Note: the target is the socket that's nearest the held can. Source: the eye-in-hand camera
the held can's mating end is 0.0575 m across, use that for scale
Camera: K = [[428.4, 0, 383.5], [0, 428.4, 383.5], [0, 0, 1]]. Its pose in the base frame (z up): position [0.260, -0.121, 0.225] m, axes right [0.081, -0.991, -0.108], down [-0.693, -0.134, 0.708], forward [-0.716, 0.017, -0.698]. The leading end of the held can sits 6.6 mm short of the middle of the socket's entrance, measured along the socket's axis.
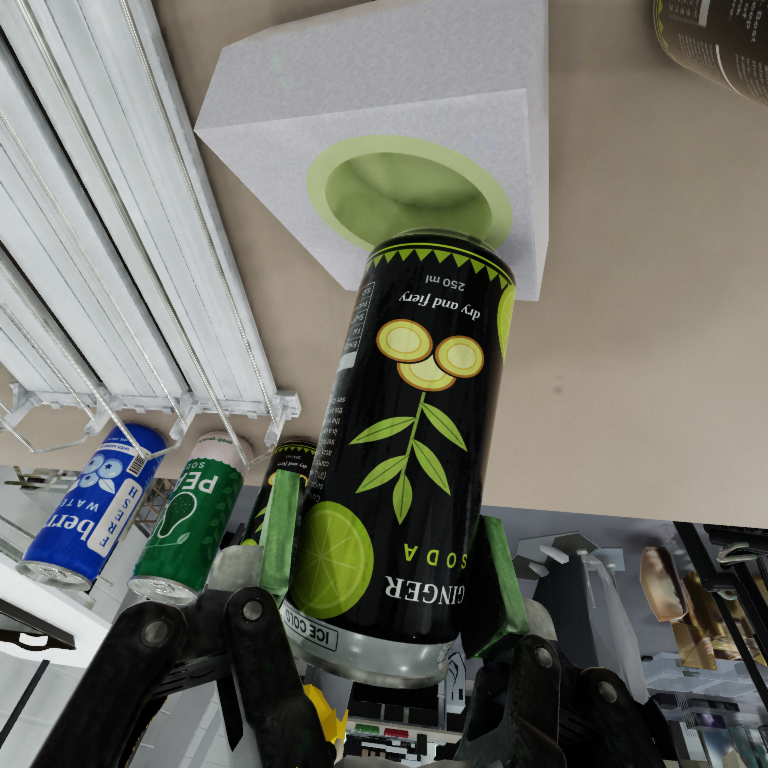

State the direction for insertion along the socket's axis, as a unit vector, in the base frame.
[0.55, -0.09, -0.83]

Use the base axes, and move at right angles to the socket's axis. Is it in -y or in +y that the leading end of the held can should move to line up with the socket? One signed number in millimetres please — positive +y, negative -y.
16.5

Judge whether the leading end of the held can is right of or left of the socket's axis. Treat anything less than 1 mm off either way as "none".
right

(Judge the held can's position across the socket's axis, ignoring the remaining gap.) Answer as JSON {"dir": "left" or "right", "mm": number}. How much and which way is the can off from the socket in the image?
{"dir": "right", "mm": 16.7}

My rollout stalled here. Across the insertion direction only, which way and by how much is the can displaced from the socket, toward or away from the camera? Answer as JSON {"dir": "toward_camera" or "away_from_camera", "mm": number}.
{"dir": "away_from_camera", "mm": 16.7}

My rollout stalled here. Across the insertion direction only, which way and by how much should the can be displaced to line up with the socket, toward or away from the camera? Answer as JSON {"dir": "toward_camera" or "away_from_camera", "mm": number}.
{"dir": "toward_camera", "mm": 16.7}

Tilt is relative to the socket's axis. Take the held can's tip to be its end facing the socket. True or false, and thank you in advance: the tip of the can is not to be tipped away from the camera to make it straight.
True

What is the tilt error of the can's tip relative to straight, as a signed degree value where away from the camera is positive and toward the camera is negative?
+4°

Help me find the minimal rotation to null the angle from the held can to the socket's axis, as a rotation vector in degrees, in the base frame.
[0, -4, 0]
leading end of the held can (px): (442, 263)
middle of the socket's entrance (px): (407, 214)
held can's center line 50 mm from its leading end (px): (416, 385)
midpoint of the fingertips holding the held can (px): (384, 498)
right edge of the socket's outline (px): (489, 232)
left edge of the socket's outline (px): (325, 196)
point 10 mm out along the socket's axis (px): (401, 240)
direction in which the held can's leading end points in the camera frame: [0.22, -0.94, 0.25]
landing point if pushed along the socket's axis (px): (445, 248)
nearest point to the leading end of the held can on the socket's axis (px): (403, 231)
